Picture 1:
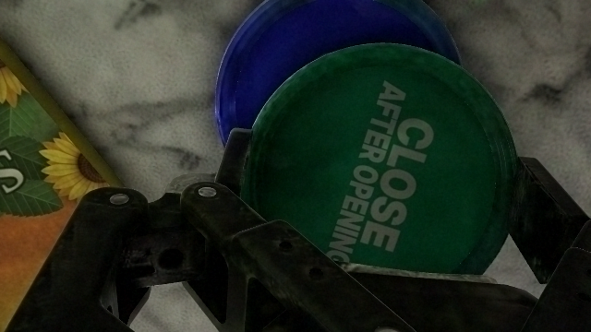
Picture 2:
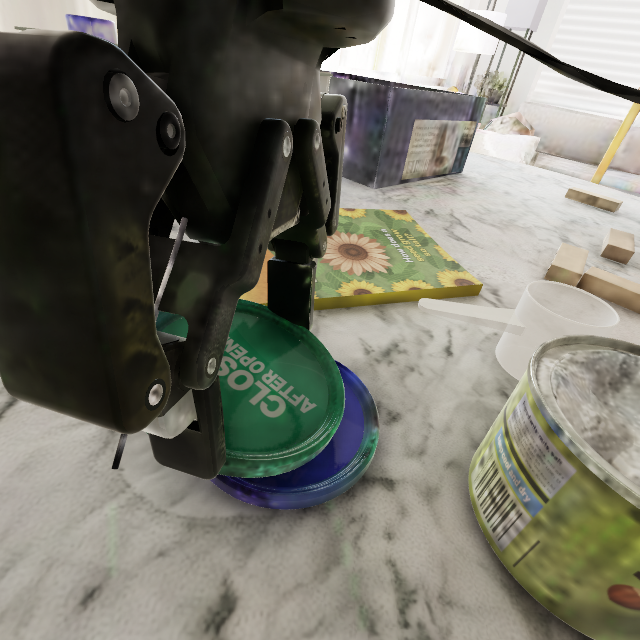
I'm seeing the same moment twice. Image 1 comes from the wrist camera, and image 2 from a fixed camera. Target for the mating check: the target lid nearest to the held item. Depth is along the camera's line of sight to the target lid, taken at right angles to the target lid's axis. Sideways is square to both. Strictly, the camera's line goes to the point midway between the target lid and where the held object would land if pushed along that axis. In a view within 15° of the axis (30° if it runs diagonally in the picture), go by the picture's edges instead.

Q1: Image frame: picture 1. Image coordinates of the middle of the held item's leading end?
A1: [377, 183]

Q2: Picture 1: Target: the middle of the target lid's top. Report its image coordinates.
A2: [342, 109]

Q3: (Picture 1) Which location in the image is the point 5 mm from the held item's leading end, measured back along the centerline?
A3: [380, 186]

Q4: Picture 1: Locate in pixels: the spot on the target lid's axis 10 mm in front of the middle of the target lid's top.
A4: [347, 118]

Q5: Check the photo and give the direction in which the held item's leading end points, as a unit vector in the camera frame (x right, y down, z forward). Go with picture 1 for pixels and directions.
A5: [-0.02, -0.14, 0.99]

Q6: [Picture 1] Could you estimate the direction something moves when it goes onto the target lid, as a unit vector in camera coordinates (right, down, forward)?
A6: [-0.07, -0.39, 0.92]

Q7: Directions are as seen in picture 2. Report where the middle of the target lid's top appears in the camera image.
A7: [287, 406]

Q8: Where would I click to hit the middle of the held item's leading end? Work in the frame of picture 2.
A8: [242, 376]

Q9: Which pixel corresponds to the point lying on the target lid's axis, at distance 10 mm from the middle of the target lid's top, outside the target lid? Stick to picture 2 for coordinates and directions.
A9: [289, 391]

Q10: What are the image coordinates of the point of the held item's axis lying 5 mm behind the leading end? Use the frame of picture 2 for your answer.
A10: [246, 368]

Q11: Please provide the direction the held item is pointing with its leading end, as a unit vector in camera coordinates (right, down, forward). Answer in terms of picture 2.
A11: [-0.39, 0.74, 0.55]

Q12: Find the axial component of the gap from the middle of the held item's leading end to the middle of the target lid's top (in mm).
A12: 21.2 mm

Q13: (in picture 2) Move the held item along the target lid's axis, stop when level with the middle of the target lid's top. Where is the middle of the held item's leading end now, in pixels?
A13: [242, 410]

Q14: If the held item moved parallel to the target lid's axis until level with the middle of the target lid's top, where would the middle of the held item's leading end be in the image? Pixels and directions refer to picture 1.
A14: [364, 158]

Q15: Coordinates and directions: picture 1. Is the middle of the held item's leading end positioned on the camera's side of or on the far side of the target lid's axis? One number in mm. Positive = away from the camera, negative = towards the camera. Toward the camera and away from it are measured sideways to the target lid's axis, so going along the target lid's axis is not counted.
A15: 20.2

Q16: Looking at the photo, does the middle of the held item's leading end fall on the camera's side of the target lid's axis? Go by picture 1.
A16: no

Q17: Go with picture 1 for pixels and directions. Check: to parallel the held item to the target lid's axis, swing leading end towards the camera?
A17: yes

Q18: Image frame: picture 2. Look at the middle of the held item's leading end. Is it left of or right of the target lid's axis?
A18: left

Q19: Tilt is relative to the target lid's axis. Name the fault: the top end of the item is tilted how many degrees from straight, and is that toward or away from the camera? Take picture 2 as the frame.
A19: 1.7 degrees toward the camera

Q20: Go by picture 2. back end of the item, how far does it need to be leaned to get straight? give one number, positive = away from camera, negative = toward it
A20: +1.7°
